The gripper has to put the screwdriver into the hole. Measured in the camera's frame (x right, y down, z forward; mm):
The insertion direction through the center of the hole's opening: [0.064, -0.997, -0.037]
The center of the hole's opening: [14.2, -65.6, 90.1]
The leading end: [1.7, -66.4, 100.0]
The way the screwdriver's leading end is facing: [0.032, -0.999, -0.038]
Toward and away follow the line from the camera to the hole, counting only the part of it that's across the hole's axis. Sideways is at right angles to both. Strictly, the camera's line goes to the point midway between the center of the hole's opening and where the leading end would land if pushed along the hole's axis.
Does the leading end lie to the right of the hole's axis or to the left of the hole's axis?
left
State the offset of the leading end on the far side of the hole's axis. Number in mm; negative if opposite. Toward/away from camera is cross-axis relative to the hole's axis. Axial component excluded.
9.5
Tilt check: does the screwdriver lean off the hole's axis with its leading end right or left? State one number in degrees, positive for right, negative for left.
-2
